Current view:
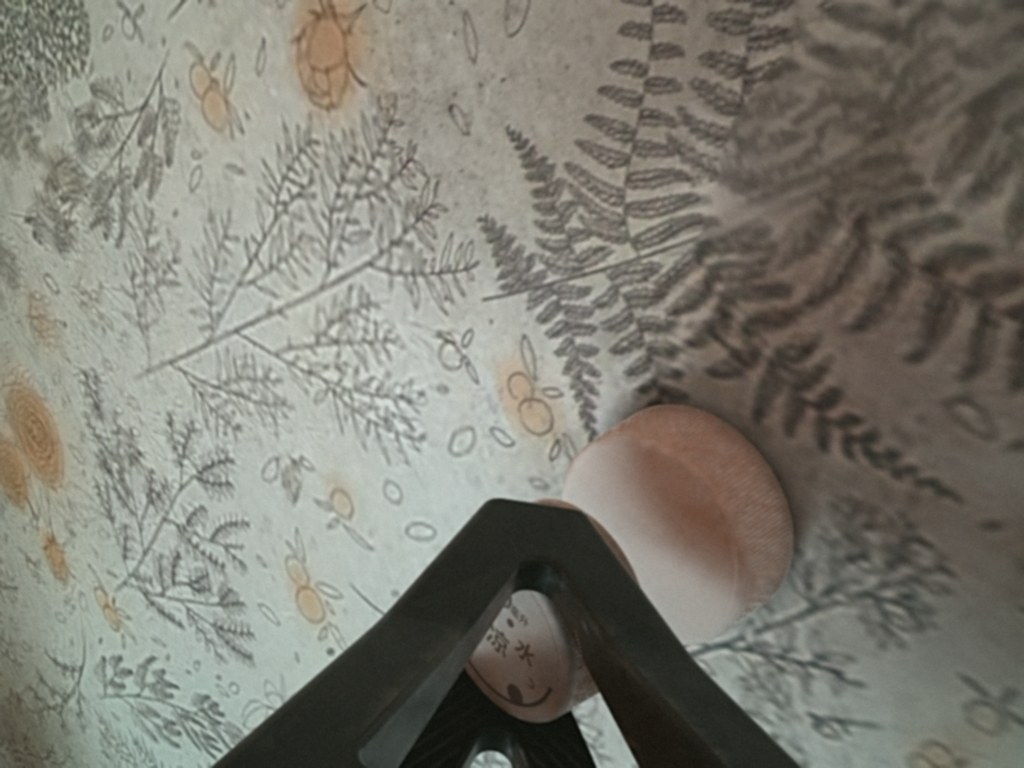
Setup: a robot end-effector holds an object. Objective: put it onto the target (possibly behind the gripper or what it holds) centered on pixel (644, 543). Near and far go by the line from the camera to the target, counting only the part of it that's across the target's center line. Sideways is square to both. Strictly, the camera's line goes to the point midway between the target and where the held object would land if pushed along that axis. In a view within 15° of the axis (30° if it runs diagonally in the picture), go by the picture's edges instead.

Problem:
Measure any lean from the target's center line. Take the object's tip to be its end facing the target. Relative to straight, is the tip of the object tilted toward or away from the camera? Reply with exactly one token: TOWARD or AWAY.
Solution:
TOWARD
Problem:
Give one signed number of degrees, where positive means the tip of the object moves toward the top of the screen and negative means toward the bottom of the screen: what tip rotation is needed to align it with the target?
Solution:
3.3
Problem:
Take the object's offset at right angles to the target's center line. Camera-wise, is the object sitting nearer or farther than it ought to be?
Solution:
nearer
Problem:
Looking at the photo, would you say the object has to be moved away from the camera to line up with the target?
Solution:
Yes
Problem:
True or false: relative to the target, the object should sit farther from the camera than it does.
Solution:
True
